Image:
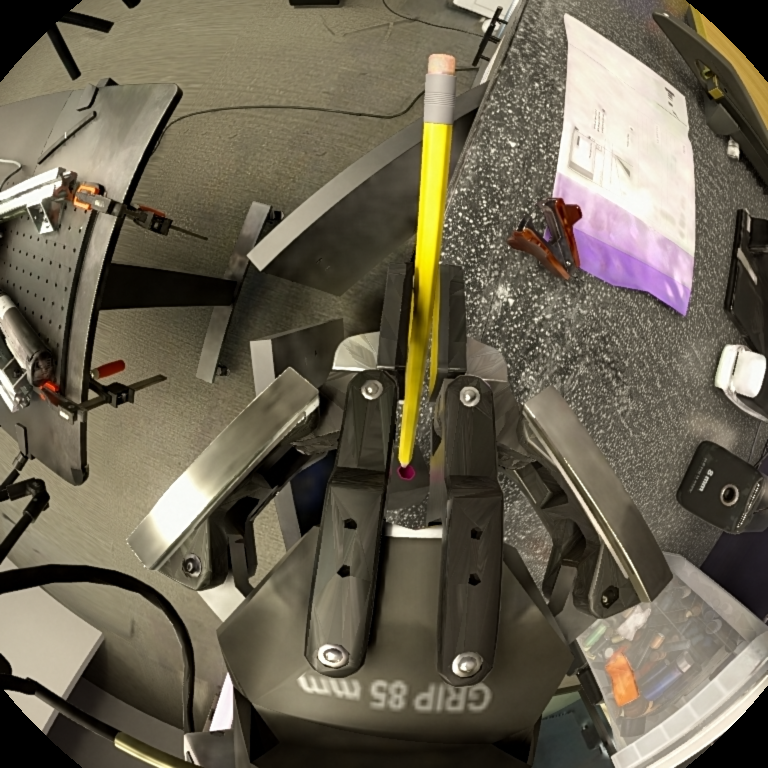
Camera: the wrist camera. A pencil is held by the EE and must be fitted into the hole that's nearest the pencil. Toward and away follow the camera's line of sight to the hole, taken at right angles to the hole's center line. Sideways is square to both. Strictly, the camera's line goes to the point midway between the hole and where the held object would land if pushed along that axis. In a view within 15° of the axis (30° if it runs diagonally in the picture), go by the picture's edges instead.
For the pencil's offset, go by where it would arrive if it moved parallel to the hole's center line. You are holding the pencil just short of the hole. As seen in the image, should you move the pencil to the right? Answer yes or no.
Yes

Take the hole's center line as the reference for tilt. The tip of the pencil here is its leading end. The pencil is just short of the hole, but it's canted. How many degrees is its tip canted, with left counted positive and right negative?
-11°

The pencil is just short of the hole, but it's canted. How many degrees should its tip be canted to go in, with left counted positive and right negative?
+11°

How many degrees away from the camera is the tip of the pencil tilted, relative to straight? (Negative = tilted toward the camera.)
8°

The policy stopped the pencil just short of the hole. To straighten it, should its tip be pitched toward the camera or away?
Its tip should be pitched toward the camera.

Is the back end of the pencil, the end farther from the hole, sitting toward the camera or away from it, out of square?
Toward the camera
